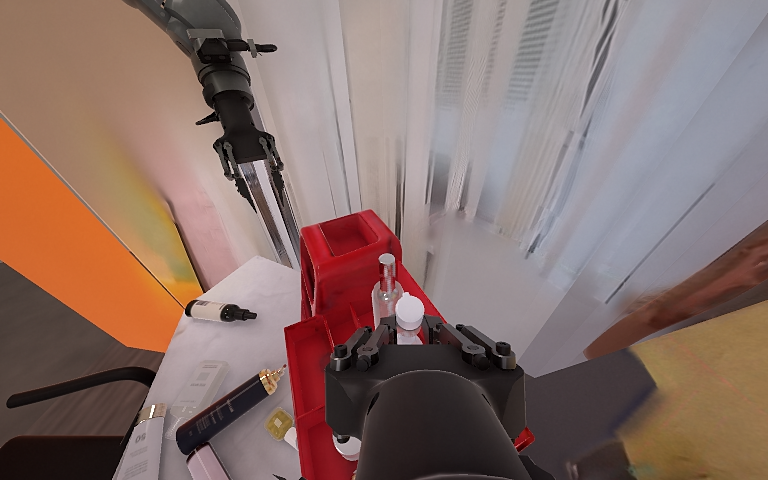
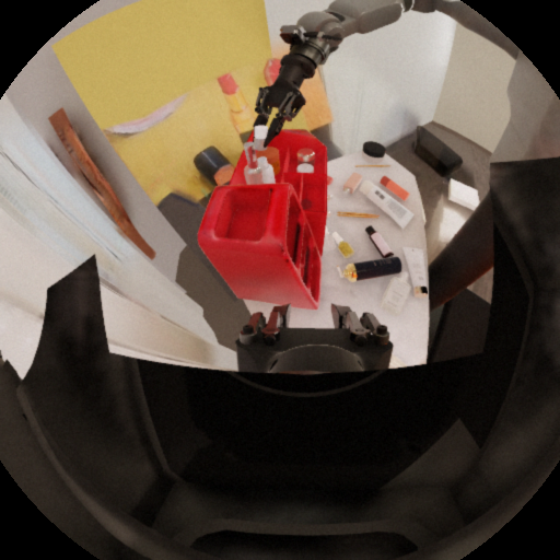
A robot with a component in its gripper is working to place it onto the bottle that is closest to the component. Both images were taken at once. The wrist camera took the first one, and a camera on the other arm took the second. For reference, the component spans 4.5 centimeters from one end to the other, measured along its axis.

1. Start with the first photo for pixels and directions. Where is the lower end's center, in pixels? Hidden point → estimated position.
(408,324)
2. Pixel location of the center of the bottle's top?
(407,335)
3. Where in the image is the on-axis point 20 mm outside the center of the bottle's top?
(407,324)
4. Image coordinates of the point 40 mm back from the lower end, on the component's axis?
(409,310)
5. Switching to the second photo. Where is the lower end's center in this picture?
(260,148)
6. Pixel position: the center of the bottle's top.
(261,159)
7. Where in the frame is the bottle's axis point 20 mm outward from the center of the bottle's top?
(260,151)
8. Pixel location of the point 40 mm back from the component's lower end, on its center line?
(261,129)
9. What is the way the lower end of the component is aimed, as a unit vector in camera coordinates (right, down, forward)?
[-0.07, 0.60, 0.80]
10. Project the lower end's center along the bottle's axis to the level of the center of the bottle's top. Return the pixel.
(262,158)
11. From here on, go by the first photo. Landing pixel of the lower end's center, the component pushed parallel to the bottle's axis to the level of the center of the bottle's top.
(407,337)
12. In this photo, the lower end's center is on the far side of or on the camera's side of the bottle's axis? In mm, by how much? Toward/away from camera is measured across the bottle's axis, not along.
camera's side, 2.3 mm
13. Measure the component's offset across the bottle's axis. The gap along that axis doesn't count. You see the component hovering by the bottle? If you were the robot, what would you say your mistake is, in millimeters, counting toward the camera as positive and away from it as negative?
+2.3 mm
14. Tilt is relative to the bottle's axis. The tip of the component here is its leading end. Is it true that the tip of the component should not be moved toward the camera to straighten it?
No
